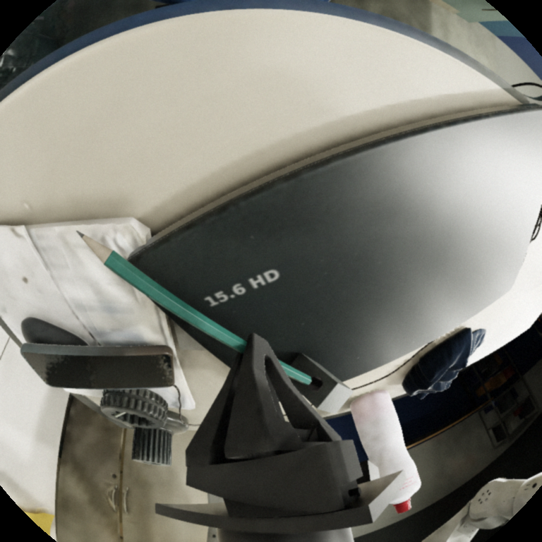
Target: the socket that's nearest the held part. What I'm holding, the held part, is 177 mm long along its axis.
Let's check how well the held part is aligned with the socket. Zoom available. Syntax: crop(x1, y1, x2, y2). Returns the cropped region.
crop(260, 340, 360, 440)
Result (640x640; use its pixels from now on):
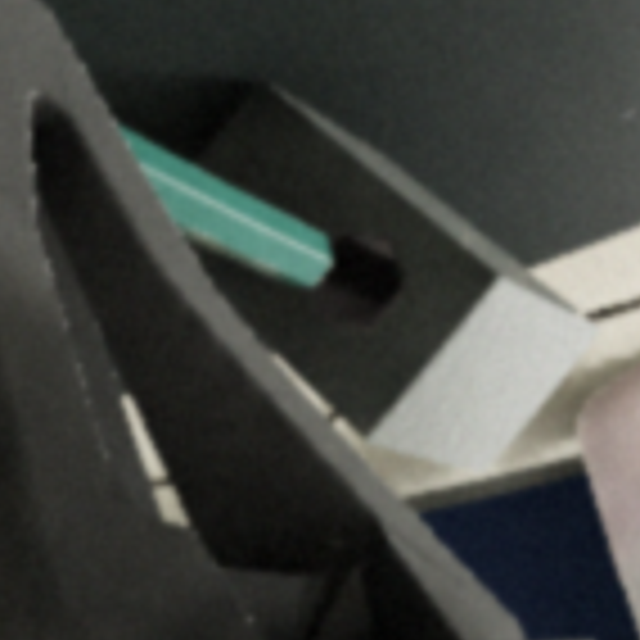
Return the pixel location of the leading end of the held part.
(309, 261)
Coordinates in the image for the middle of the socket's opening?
(356, 280)
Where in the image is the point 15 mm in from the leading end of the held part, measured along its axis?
(245, 230)
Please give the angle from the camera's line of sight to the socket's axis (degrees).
31
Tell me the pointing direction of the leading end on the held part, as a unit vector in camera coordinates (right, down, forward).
[0.60, 0.57, 0.56]
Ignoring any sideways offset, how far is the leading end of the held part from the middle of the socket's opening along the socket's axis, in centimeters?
0.89 cm
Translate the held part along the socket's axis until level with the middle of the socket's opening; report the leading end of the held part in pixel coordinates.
(344, 277)
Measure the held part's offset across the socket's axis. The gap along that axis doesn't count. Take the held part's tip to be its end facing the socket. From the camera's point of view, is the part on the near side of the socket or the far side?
The far side.
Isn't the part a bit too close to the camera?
No
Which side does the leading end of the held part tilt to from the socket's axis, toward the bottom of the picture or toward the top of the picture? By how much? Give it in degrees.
0°
